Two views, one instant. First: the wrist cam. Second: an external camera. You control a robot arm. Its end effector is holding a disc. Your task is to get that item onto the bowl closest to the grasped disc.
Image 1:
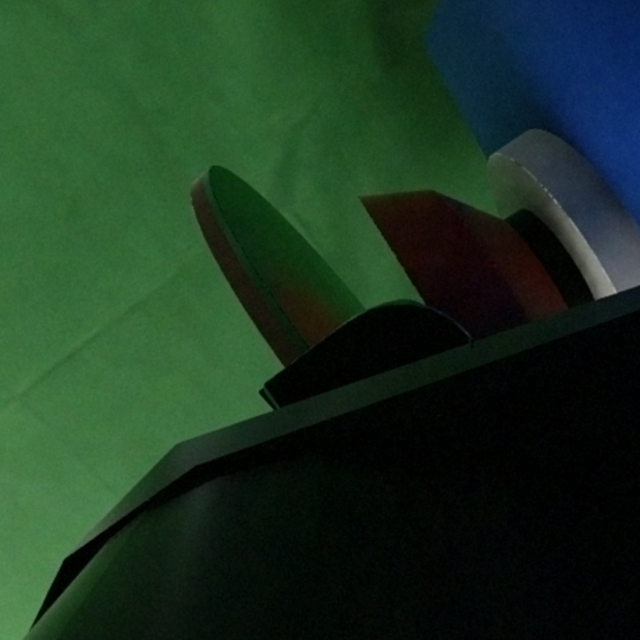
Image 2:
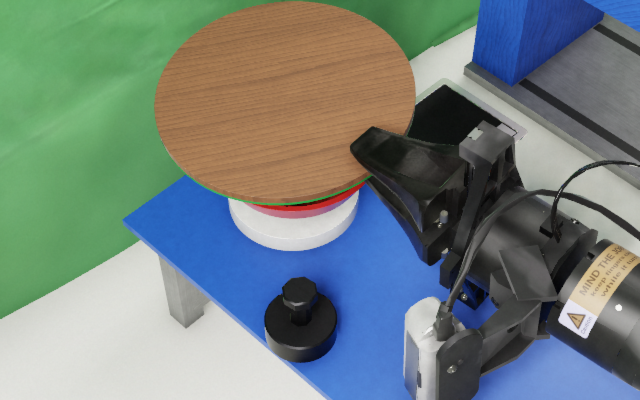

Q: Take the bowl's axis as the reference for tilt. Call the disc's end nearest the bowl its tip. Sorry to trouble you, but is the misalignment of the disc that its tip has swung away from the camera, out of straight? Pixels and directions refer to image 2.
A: Yes

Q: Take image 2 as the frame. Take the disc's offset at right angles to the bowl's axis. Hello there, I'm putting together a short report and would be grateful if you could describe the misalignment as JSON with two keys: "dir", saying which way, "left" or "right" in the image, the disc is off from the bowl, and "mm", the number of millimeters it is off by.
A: {"dir": "left", "mm": 4}

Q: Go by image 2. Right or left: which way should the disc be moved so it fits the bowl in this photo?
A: right

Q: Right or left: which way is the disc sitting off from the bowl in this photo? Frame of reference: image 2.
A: left

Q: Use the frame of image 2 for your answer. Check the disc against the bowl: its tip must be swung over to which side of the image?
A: Left

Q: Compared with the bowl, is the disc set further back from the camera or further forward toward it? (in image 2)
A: Further back

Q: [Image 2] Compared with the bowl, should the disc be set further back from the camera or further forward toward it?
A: Further forward
